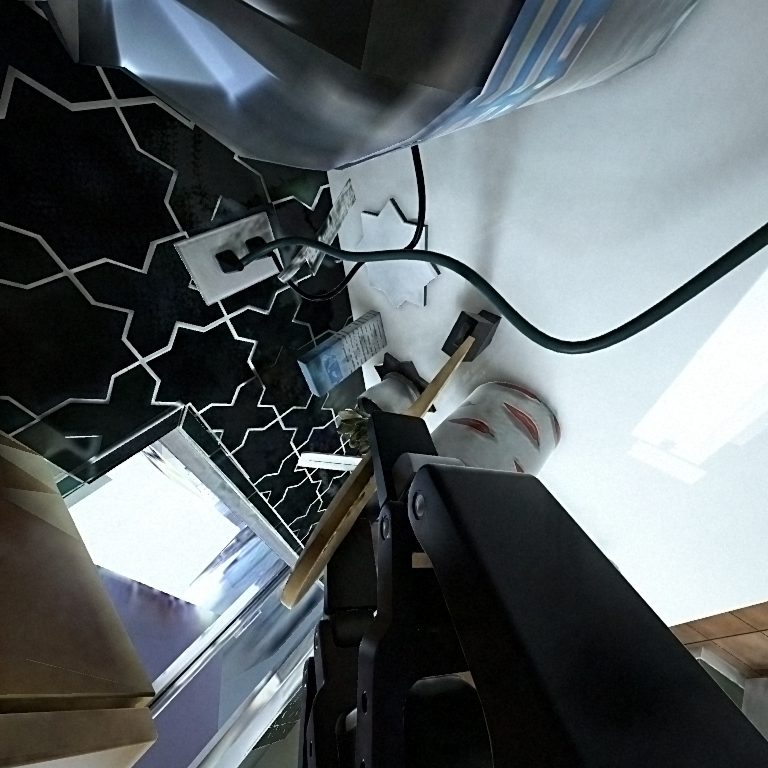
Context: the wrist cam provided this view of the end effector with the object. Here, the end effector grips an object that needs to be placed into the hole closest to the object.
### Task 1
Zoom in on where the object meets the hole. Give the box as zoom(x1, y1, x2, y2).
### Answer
zoom(410, 290, 510, 390)
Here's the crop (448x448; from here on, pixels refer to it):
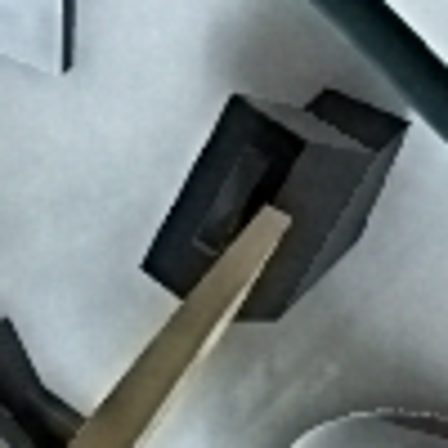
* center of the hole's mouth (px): (231, 202)
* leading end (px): (257, 250)
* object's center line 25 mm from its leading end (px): (238, 276)
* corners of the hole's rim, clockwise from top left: (245, 149), (267, 164), (217, 254), (196, 238)
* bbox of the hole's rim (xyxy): [196, 149, 267, 254]
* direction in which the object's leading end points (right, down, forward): [0.40, -0.34, 0.85]
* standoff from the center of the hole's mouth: 4.2 mm
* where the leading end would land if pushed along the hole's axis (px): (266, 251)
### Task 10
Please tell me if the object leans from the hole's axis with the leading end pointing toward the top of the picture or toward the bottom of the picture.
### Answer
up
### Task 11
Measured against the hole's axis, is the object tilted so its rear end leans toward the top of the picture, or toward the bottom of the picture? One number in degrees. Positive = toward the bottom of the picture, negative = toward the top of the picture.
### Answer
14
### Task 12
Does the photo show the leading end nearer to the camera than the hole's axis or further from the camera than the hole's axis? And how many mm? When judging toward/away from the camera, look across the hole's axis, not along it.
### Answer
11.9 mm nearer
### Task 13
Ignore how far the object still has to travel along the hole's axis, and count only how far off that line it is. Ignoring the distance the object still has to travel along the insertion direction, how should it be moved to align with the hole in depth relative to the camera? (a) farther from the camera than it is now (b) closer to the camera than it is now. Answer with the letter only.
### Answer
a
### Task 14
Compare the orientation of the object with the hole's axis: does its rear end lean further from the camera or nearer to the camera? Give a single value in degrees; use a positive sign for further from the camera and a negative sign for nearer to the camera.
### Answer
-24
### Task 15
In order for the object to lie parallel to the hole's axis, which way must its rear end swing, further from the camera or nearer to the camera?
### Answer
further
